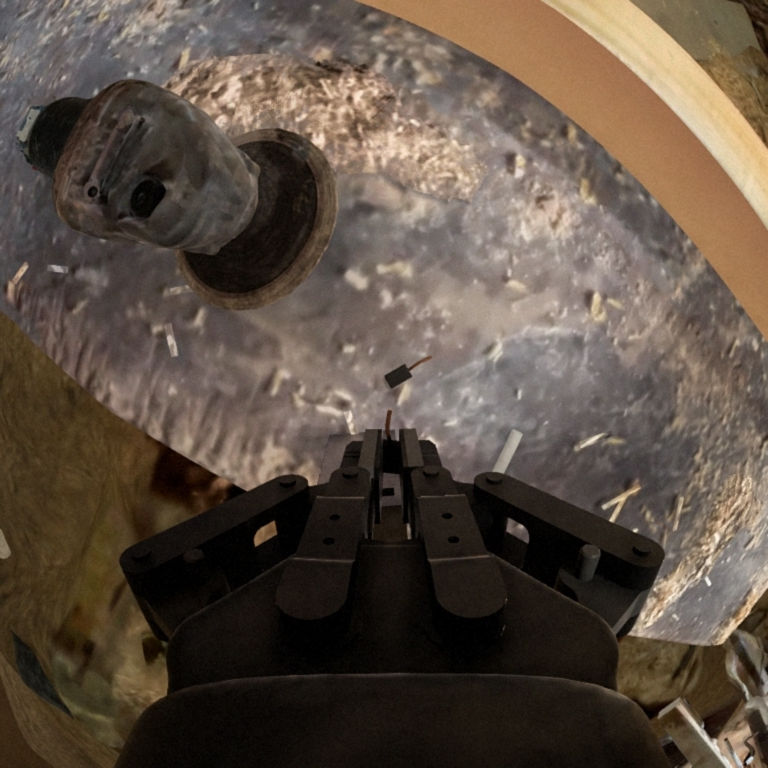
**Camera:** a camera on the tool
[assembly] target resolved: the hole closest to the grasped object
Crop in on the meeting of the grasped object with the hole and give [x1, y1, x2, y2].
[340, 400, 460, 520]
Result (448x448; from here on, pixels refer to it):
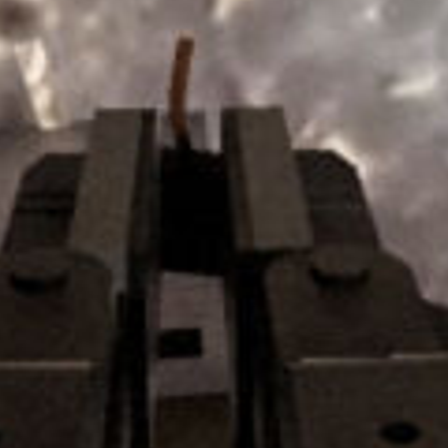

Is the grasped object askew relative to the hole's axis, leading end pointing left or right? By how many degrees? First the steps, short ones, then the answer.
Leading end at [190, 262]
20 mm back along its center line: [188, 112]
If it were straight, that would be at [176, 101]
The difference has a component of 10.5 px right
At about 9.27 px/mm, that's 10.5 / 9.27 = 1.1 mm
Its tail end leans asin(1.1 / 20) = 3° that way, so its leading end points left
Answer: Left, 3°

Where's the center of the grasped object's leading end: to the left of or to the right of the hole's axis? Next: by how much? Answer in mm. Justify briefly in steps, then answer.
Leading end at [190, 262], hole at [160, 344]
Gap along the axis ≈ 10.8 mm
Pushed straight in, it lands at [197, 342]
Its miss has a component of 36.7 px right
Scale that way ≈ 8.55 px/mm
Offset = 36.7 / 8.55 = 4.3 mm
Answer: Right, 4.3 mm

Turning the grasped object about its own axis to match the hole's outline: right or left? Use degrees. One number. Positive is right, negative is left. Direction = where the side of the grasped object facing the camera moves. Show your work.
Across its leading end, its midline runs from [156, 258] to [225, 266]
Matched to the hole, that would run from [155, 264] to [225, 261]
So it's rolled about 15° left
Answer: 15

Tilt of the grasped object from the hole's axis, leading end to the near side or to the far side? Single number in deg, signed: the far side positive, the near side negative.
8

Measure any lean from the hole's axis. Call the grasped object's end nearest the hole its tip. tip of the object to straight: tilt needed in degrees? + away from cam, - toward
-8°

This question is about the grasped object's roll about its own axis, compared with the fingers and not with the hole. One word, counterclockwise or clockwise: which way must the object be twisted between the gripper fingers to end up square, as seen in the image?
counterclockwise

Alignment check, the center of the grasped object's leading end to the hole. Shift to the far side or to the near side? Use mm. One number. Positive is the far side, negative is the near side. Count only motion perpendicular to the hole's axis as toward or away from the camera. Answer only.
0.2

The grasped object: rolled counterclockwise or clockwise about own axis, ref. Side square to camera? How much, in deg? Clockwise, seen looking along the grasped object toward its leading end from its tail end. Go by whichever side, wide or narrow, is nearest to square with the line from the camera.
Clockwise, 12°

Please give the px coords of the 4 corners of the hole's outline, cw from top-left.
[119, 333], [201, 326], [204, 356], [118, 363]

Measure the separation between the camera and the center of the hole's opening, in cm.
17.4 cm

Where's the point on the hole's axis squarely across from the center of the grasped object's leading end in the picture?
[152, 265]

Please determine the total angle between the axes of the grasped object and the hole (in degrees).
9°
